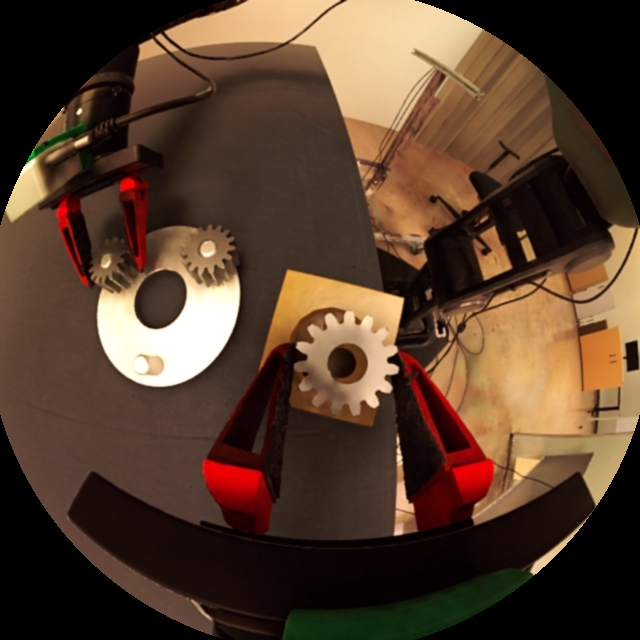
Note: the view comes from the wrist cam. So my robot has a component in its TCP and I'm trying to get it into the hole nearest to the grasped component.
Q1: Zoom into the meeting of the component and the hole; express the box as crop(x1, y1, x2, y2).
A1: crop(240, 300, 440, 500)
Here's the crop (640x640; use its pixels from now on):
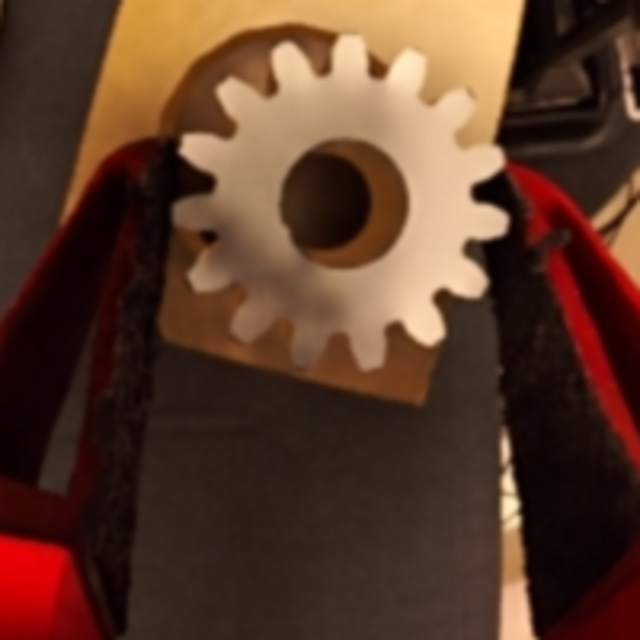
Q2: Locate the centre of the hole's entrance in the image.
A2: x=287, y=157
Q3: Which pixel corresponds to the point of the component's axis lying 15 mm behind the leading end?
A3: x=334, y=203
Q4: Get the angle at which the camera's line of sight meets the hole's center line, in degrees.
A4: 2
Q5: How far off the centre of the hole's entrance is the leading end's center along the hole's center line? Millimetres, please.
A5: Hard to tell when looking along the axis: about 0 to 9 mm. A side view would help.
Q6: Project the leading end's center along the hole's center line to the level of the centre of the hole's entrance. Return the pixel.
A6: x=322, y=200
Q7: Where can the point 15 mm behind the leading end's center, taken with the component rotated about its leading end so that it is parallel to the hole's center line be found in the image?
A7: x=324, y=208
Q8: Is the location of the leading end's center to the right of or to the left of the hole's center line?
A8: Right
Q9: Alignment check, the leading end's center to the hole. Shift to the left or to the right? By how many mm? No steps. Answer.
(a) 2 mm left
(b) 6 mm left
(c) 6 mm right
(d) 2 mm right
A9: b
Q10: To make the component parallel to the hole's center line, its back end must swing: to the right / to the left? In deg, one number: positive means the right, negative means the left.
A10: -5
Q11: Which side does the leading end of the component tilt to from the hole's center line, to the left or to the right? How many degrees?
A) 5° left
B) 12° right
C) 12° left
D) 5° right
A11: A
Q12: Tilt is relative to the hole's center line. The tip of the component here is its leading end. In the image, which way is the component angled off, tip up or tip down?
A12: Tip down
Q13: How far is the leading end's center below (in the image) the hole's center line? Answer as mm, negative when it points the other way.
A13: 7
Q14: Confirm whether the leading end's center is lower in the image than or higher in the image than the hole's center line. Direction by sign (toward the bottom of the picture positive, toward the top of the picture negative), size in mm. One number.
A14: 7
